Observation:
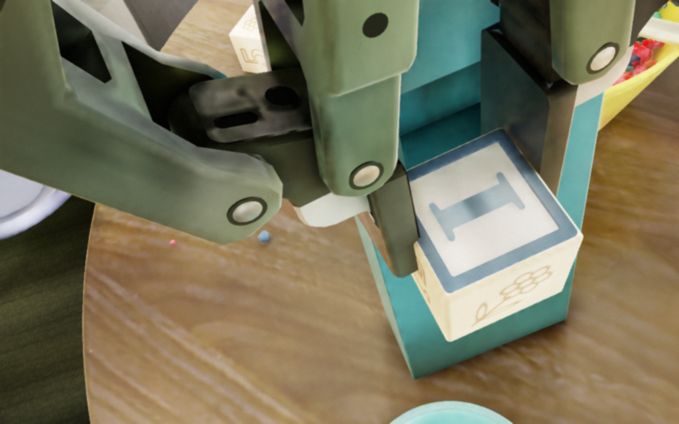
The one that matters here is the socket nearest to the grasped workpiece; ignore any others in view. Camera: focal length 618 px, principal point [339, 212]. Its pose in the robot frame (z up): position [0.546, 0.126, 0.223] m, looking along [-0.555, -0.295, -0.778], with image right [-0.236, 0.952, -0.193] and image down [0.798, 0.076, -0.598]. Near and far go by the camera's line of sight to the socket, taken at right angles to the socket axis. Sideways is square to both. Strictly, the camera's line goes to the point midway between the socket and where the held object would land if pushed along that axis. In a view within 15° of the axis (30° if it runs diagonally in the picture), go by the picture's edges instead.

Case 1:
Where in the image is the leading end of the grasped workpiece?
[442, 186]
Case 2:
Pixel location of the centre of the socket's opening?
[459, 121]
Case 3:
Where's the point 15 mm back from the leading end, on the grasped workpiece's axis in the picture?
[473, 240]
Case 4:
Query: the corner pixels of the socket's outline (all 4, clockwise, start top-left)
[391, 94], [519, 44], [517, 144], [409, 186]
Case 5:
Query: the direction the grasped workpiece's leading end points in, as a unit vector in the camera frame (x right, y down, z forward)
[-0.36, -0.79, 0.49]
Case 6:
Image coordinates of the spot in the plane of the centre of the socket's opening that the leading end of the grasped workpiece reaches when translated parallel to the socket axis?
[420, 148]
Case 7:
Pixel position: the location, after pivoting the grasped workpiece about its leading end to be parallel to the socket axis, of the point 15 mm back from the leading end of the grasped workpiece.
[471, 235]
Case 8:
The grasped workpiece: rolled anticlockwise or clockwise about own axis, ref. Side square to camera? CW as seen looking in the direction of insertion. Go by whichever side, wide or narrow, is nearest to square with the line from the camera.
clockwise
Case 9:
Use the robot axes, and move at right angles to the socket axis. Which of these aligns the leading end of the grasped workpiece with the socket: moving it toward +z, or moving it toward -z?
+z
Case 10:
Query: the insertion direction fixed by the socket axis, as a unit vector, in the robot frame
[-0.85, -0.53, 0.00]
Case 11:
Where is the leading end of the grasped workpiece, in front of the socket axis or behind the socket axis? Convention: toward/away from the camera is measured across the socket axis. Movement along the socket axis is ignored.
behind
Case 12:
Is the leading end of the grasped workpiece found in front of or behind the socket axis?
behind
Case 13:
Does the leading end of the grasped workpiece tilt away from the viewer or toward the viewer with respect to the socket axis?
toward
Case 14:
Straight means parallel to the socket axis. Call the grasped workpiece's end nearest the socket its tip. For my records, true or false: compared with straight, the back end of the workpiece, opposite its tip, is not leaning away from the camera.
False
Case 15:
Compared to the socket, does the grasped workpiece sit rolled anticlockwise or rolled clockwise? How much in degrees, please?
1° anticlockwise
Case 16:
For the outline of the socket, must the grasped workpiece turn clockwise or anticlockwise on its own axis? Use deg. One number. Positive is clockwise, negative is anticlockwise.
1
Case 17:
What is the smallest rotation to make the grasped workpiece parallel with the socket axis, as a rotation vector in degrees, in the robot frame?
[5, -8, -2]
